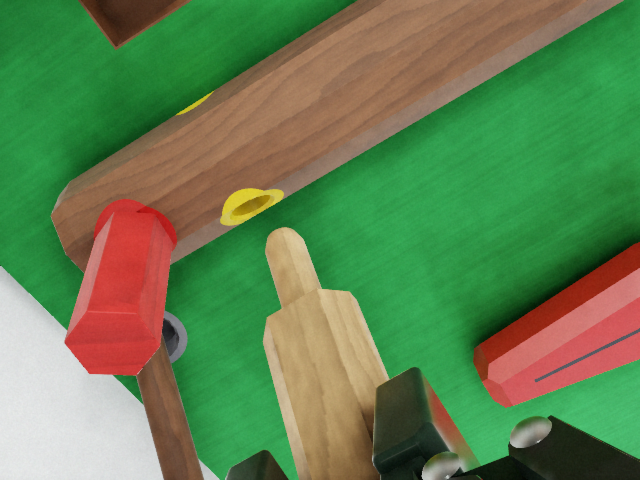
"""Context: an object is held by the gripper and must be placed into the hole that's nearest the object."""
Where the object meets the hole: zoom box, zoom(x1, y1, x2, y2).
zoom(230, 120, 440, 330)
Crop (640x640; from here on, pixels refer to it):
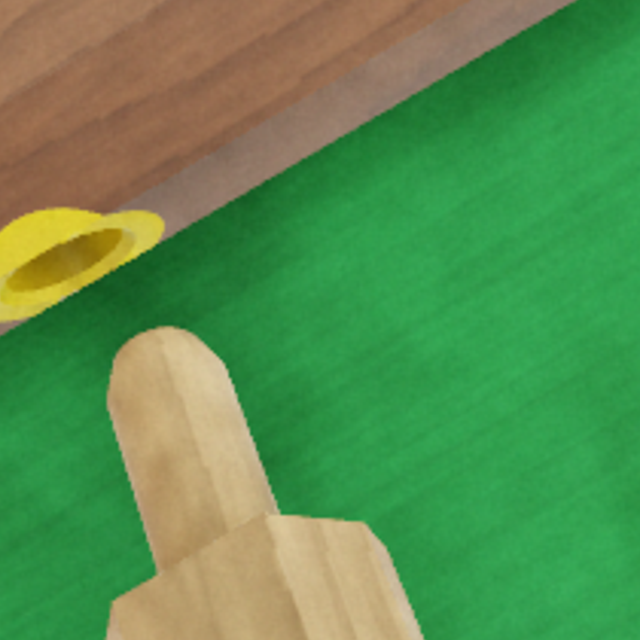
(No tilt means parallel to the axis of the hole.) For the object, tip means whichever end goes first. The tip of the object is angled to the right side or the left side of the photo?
It is angled to the right side.
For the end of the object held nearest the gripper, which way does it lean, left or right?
left
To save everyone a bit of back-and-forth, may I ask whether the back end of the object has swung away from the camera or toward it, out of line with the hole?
Toward
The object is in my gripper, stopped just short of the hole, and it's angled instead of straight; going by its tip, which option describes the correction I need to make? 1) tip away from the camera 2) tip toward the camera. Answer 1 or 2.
2
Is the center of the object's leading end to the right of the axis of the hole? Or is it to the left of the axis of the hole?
Right
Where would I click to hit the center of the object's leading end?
(158, 360)
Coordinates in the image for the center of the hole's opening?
(67, 266)
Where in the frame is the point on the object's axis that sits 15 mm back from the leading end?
(212, 523)
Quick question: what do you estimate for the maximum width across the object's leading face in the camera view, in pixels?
107
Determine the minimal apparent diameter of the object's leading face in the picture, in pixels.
77
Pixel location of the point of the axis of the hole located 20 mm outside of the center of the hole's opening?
(196, 534)
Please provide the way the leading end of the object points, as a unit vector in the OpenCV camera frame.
[-0.26, -0.66, 0.71]
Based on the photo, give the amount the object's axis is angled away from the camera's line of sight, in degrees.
44
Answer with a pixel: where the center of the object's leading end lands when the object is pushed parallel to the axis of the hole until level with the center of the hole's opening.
(103, 248)
